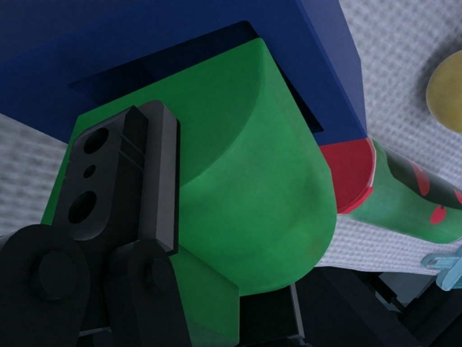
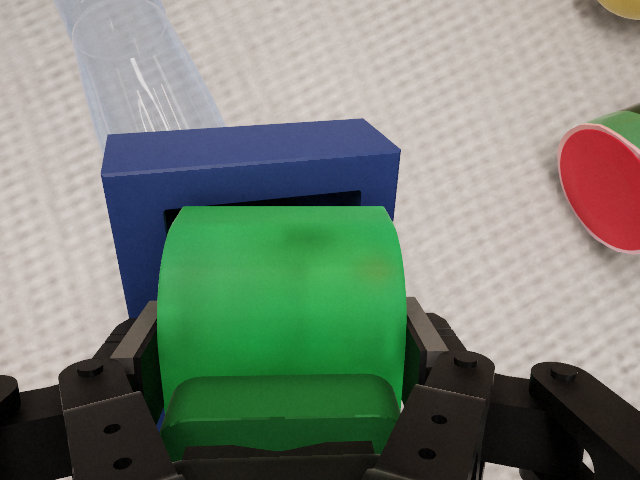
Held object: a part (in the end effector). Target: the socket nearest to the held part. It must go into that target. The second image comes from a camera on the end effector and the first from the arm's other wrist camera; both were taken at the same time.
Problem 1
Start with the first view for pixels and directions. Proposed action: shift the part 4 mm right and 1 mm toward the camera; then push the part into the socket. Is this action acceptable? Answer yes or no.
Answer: No. That move goes the wrong way. Swing the part's rear end 16 deg away from the camera, pivoting on its leading end. Shift the part 4 mm left and 1 mm toward the camera. Then slide it straight in.
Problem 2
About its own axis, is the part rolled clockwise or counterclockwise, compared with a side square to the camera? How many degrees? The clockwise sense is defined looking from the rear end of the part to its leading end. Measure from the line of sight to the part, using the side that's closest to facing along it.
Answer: Counterclockwise, 32 deg
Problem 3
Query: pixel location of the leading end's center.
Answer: (214, 146)
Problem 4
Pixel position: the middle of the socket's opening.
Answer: (205, 110)
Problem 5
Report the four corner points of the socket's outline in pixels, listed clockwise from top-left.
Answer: (65, 85), (246, 19), (324, 131), (184, 157)
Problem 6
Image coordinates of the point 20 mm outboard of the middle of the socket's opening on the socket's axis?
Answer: (201, 164)
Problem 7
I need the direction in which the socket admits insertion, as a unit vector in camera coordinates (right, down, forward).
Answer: [0.04, -0.94, 0.35]
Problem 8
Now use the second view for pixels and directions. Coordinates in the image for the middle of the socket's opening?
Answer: (269, 282)
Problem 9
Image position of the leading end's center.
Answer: (285, 297)
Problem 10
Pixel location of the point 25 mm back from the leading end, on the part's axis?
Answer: (284, 338)
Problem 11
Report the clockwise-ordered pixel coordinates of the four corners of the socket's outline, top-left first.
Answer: (162, 210), (361, 189), (351, 338), (184, 368)
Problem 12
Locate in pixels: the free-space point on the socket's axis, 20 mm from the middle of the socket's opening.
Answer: (282, 317)
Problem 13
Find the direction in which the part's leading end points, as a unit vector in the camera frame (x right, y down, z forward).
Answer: [-0.05, -0.36, 0.93]
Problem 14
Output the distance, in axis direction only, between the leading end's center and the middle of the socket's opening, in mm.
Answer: 13 mm
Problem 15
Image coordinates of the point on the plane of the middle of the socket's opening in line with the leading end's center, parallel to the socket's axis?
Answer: (276, 275)
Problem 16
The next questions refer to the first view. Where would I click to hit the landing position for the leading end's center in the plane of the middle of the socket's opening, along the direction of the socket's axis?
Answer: (216, 112)
